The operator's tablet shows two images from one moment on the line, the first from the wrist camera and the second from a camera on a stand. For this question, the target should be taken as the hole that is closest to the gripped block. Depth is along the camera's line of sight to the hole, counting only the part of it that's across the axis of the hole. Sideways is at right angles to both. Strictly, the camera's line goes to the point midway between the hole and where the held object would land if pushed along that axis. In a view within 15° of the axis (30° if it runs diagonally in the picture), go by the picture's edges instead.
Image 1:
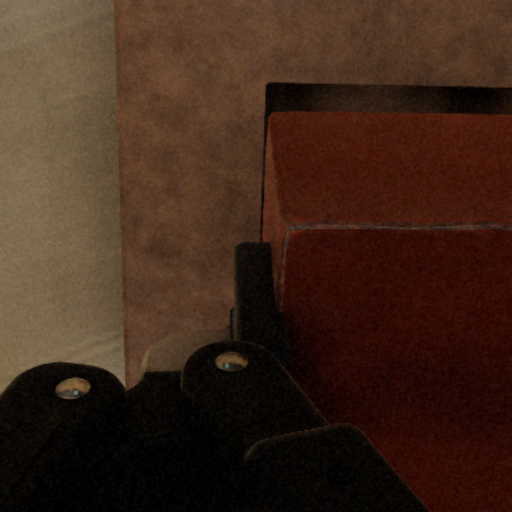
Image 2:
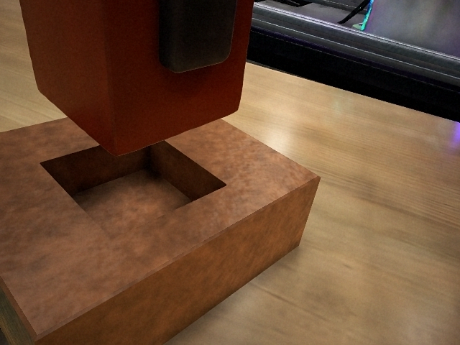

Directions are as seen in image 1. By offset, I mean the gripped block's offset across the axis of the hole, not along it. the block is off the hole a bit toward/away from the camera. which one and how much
toward, 2.7 mm
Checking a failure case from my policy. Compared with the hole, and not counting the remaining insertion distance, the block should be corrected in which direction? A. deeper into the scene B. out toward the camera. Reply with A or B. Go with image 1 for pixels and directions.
A
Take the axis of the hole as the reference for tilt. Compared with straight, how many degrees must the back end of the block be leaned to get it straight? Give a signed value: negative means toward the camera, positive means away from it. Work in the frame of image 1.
-3.9°
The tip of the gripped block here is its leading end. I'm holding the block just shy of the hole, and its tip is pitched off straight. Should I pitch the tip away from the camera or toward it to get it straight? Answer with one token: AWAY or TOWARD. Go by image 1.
AWAY
